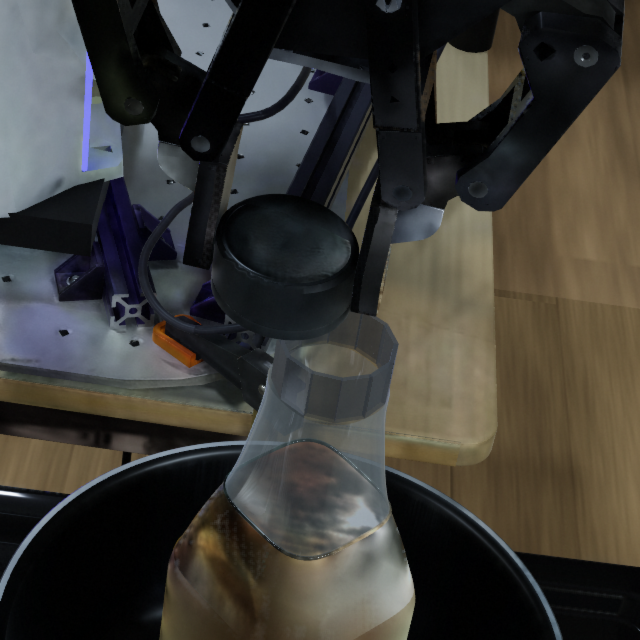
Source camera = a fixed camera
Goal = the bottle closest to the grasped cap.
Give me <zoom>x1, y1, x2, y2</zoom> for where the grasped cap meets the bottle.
<zoom>100, 40, 490, 430</zoom>
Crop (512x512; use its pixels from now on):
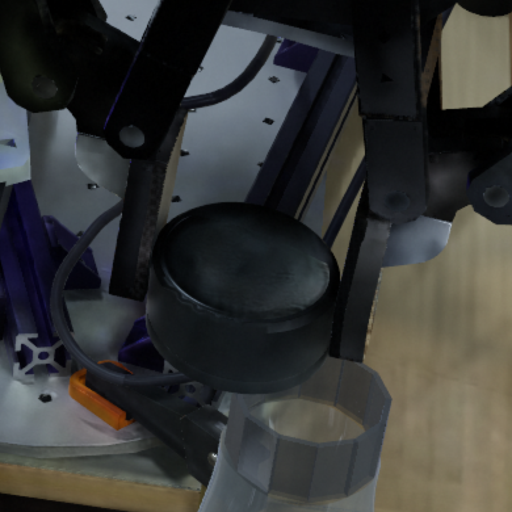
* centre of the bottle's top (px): (312, 393)
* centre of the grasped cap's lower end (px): (237, 330)
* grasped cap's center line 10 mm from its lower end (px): (243, 294)
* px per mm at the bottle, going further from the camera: 2.9
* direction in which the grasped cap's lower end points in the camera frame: [-0.13, 0.72, 0.68]
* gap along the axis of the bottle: 17.7 mm
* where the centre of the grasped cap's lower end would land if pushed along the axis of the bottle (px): (228, 394)
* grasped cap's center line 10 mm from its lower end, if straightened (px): (243, 292)
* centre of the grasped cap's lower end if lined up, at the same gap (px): (324, 329)

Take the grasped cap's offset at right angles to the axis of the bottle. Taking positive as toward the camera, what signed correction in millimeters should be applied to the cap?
-4.9 mm

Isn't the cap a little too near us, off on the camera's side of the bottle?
Yes

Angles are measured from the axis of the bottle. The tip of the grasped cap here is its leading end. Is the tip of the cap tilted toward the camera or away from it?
away

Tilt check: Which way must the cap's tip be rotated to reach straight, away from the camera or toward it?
The tip must be rotated 4° toward the camera.
